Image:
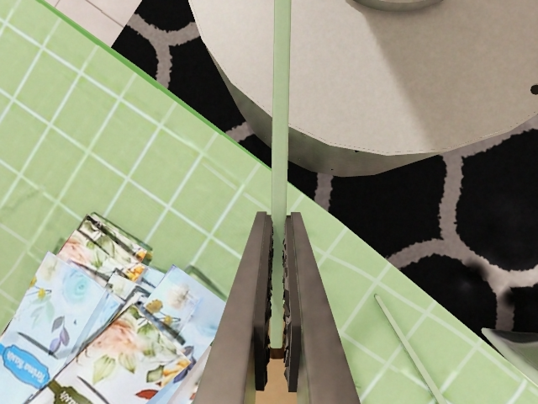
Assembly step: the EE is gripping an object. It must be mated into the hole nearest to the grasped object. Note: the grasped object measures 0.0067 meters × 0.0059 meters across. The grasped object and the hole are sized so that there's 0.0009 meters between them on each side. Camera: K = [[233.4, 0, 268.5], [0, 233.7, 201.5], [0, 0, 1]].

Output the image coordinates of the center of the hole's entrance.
(277, 351)
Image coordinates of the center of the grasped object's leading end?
(276, 343)
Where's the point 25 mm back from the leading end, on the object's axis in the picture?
(276, 313)
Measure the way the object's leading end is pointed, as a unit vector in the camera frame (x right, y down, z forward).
[0.00, 0.89, 0.45]
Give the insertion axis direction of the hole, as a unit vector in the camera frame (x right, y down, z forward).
[0.09, 0.87, 0.48]
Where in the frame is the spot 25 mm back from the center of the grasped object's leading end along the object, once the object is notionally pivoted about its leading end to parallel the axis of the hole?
(272, 314)
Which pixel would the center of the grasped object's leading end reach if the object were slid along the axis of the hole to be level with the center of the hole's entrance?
(276, 346)
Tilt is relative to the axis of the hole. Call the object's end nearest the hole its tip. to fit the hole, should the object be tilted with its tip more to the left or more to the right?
right
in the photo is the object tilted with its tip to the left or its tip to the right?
left
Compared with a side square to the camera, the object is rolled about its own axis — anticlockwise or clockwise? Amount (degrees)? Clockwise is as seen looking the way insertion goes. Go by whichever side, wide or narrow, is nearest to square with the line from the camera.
0°
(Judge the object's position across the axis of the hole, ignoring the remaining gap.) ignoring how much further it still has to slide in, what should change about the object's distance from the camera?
make it closer
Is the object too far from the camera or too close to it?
Too far from the camera, by 3 mm.
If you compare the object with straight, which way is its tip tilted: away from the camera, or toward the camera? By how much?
Toward the camera, 2 degrees
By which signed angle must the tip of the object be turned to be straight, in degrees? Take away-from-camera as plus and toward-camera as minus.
+2°
